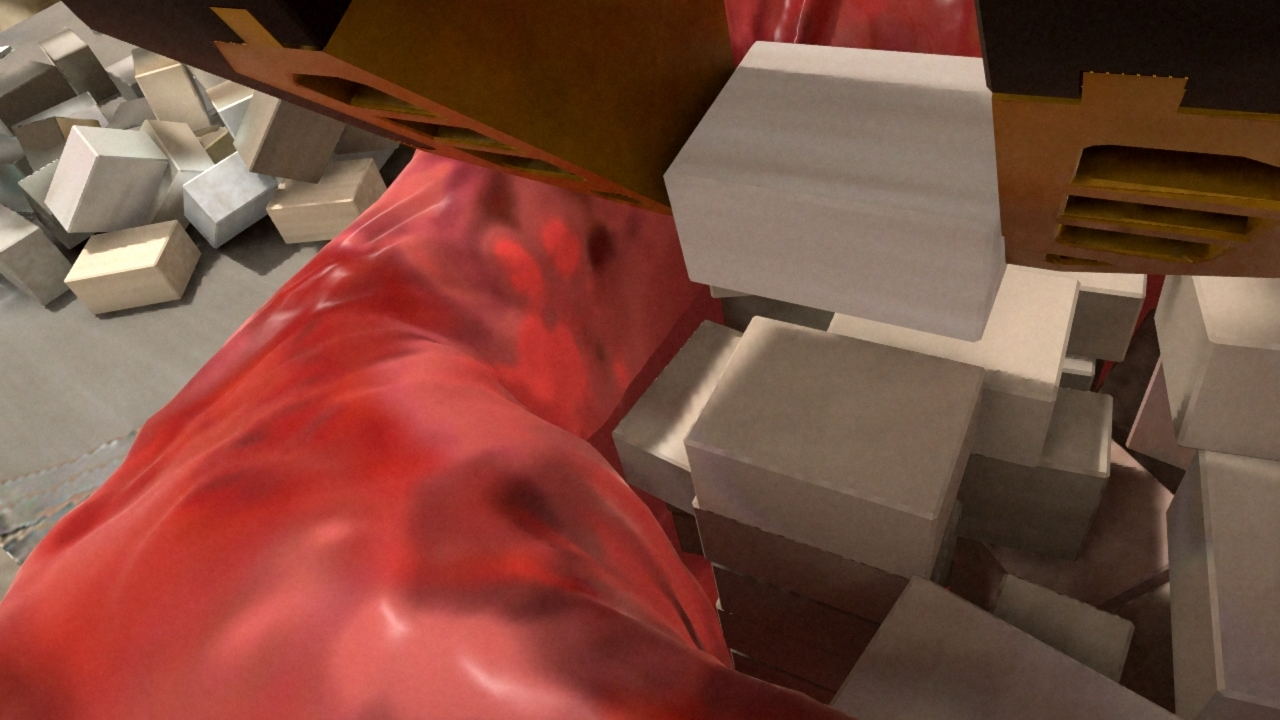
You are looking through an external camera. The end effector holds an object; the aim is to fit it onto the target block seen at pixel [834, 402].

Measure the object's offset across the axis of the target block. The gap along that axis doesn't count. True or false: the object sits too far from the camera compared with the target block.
True
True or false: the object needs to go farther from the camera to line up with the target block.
False
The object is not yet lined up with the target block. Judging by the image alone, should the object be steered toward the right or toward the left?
Toward the left
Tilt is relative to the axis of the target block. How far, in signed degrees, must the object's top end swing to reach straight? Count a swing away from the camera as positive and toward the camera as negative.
+4°
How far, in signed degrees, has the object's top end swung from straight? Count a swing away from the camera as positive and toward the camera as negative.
-4°
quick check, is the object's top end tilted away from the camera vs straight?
no
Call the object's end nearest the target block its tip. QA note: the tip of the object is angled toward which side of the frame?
Right
